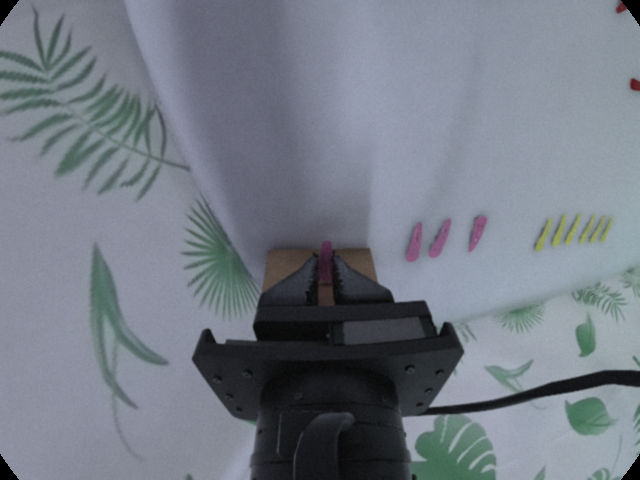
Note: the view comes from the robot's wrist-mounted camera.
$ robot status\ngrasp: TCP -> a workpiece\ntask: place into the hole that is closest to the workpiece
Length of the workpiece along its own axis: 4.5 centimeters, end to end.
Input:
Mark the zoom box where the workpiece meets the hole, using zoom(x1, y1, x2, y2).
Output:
zoom(260, 210, 360, 310)
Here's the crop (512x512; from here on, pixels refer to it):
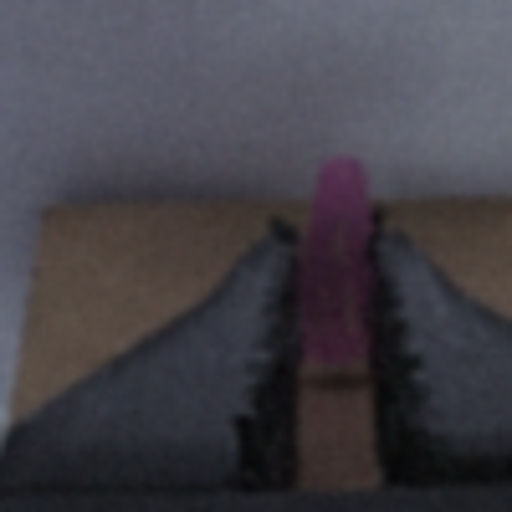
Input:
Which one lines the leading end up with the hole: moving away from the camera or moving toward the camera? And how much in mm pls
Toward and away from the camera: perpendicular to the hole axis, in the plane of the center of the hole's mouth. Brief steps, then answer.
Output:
Leading end at (333, 362), hole at (332, 383)
Gap along the axis ≈ 7.1 mm
Pushed straight in, it lands at (333, 394)
Its miss has a component of 11.3 px toward the camera
Scale that way ≈ 5.12 px/mm
Offset = 11.3 / 5.12 = 2.2 mm
Answer: Away, 2.2 mm
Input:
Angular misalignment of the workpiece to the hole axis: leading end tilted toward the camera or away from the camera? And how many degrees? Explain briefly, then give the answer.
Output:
If it were straight, the workpiece would be seen about 41° from end-on
It's seen about 31° from end-on
Its back end leans 41 - 31 = 10° toward the camera, so its leading end points away from the camera
Answer: Away, 10 degrees
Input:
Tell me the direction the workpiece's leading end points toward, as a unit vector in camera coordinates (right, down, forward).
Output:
[-0.01, 0.64, 0.77]
